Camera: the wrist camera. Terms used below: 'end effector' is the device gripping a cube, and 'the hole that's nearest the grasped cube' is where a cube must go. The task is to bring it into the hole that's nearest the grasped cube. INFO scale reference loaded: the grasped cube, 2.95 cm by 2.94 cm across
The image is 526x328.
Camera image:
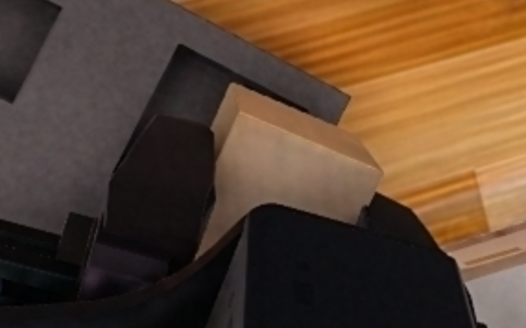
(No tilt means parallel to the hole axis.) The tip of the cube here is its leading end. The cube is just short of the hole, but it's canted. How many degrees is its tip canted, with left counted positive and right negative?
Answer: -4°
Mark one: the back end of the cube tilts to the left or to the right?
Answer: left
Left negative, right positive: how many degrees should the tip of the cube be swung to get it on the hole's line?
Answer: -4°
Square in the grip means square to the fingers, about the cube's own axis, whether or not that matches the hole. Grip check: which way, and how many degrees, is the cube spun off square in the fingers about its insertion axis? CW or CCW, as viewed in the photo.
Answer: CW 6°
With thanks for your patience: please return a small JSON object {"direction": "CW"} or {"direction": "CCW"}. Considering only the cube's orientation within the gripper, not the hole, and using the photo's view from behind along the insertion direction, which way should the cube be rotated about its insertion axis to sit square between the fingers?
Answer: {"direction": "CCW"}
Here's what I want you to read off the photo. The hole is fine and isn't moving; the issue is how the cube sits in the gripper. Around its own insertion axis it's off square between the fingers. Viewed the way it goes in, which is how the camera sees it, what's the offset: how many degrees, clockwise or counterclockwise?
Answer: 6 degrees clockwise
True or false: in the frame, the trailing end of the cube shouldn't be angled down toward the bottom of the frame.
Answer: True
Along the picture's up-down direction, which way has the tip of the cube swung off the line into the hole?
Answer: Upward
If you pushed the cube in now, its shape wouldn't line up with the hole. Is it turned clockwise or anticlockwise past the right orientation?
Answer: It's turned anticlockwise past it.
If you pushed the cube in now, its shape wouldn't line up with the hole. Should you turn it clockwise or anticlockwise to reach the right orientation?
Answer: Turn it clockwise.
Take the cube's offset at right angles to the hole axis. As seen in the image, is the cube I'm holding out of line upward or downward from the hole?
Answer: downward
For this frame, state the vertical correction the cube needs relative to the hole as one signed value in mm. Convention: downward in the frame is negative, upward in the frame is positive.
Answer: +5.6 mm
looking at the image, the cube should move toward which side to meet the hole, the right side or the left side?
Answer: the left side
